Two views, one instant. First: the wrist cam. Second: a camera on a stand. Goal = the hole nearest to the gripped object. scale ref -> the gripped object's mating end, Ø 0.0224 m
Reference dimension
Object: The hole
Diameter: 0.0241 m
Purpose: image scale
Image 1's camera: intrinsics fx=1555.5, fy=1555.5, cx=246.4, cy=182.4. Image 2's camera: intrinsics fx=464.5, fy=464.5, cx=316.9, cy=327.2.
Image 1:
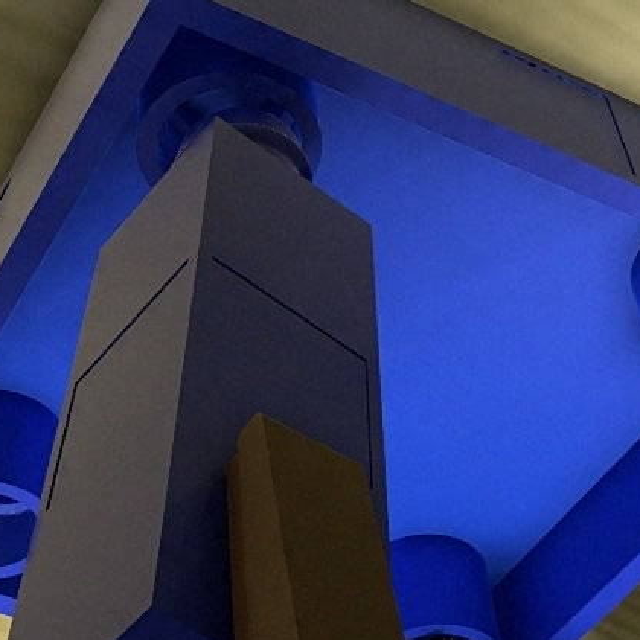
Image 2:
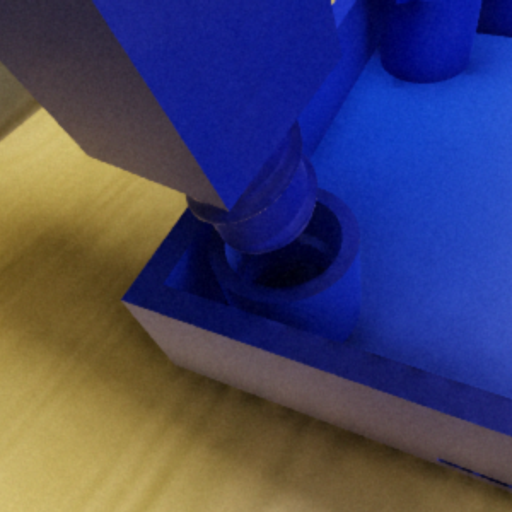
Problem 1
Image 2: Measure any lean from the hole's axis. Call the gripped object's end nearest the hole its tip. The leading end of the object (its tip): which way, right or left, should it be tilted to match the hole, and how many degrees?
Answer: Left, 10°
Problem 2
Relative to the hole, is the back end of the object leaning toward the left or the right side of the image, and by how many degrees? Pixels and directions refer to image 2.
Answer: Toward the left side, 10 degrees
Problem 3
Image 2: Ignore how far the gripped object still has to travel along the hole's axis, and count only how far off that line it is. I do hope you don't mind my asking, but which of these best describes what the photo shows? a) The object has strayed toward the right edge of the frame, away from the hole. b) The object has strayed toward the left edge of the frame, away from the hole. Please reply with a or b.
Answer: b
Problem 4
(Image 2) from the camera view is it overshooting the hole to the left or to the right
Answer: to the left
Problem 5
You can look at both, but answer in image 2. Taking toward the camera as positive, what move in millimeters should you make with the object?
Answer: 2.1 mm
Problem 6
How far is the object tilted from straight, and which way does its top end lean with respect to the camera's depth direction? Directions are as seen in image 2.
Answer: 3 degrees, top end toward the camera
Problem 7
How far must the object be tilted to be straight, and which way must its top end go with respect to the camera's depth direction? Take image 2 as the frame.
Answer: 3 degrees, top end away from the camera
